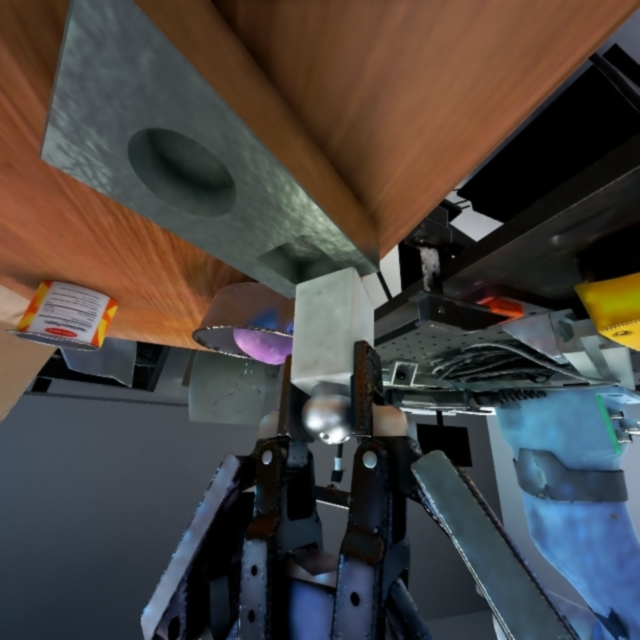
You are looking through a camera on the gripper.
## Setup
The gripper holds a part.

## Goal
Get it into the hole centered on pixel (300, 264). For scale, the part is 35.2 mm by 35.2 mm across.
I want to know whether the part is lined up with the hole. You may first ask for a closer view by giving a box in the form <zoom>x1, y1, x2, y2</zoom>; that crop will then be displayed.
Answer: <zoom>130, 220, 450, 540</zoom>
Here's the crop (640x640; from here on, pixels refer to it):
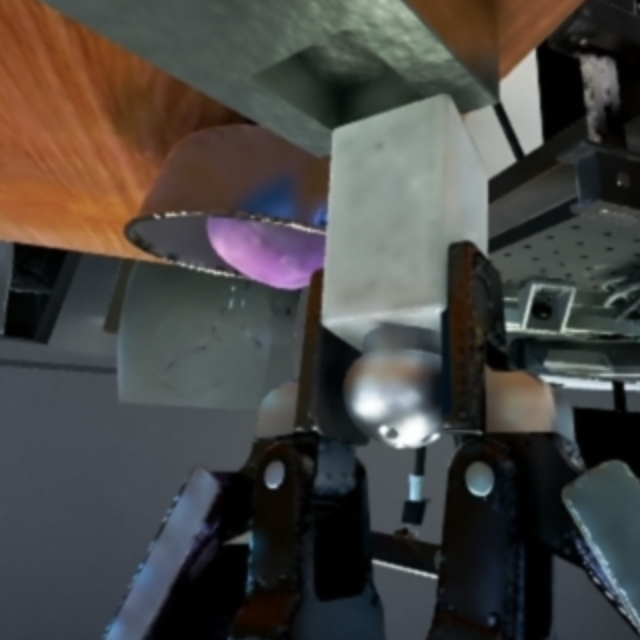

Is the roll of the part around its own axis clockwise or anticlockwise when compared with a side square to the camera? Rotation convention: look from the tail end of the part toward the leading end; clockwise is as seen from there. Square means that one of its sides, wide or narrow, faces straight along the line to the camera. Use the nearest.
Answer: anticlockwise

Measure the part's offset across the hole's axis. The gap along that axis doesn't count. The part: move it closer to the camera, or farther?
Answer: Closer

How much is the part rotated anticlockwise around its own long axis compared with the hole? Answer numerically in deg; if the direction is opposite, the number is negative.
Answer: -10

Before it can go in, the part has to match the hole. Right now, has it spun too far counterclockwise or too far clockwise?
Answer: clockwise

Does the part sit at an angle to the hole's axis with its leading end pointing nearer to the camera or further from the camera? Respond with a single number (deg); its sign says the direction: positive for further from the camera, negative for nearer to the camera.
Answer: 15

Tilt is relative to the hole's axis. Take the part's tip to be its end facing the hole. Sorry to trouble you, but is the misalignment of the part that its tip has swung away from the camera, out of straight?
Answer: Yes

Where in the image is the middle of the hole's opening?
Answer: [340, 89]

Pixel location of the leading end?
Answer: [413, 150]

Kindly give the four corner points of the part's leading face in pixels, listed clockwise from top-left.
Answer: [330, 128], [448, 89], [489, 171], [386, 197]

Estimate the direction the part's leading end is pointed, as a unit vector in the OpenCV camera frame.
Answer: [0.07, -0.81, 0.59]

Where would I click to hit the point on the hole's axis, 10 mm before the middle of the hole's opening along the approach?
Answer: [336, 120]

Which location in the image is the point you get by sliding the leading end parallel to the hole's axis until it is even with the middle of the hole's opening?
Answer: [414, 117]

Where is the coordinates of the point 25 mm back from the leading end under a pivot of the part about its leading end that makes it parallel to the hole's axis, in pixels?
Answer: [408, 232]
